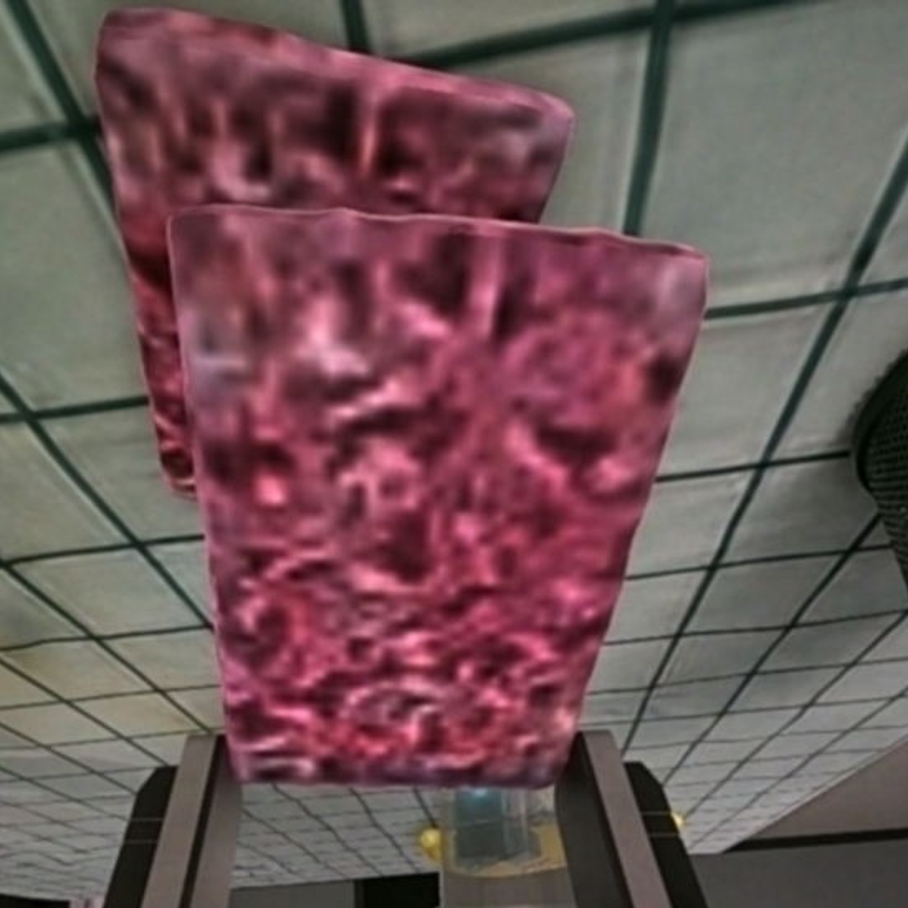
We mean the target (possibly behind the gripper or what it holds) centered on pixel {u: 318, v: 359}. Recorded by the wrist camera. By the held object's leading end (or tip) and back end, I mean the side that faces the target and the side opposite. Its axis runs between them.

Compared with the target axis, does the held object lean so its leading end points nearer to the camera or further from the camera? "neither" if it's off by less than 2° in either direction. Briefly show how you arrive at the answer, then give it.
If it were straight, the held object would be seen about 59° from end-on
It's seen about 35° from end-on
Its back end leans 59 - 35 = 24° nearer to the camera, so its leading end points further from the camera
Answer: Further

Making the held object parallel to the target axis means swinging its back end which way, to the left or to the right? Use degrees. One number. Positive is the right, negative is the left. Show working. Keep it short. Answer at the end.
Leading end at [416, 567]
10 mm back along its center line: [420, 608]
If it were straight, that would be at [421, 628]
The difference has a component of 2.2 px to the left
At about 7.2 px/mm, that's 2.2 / 7.2 = 0.3 mm
Its back end leans asin(0.3 / 10) = 2° that way, so its leading end points to the right
Answer: 2

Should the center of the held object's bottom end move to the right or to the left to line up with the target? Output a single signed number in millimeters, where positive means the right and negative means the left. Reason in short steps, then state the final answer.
Leading end at [416, 567], target at [318, 359]
Gap along the axis ≈ 43.6 mm
Pushed straight on, it lands at [400, 349]
Its miss has a component of 81.6 px to the right
Scale that way ≈ 5.78 px/mm
Offset = 81.6 / 5.78 = 14.1 mm
Answer: -14.1

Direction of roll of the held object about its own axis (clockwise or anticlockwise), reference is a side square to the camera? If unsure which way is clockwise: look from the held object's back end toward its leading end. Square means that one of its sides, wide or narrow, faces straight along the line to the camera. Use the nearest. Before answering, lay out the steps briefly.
Across its leading end, its midline runs from [211, 558] to [615, 575]
Square to the camera, that would run from [216, 583] to [620, 550]
So it's rolled about 8° clockwise
Answer: Clockwise

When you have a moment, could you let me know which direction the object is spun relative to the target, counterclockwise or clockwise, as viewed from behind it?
Counterclockwise

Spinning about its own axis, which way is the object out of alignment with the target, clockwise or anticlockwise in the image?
It's out anticlockwise.

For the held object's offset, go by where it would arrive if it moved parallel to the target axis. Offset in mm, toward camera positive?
1.6 mm

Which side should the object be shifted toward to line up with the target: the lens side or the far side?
the far side

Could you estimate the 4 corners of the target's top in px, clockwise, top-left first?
[79, 21], [588, 106], [432, 519], [164, 503]

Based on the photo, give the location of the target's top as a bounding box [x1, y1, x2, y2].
[79, 21, 588, 519]

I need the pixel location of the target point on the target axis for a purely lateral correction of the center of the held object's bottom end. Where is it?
[321, 576]
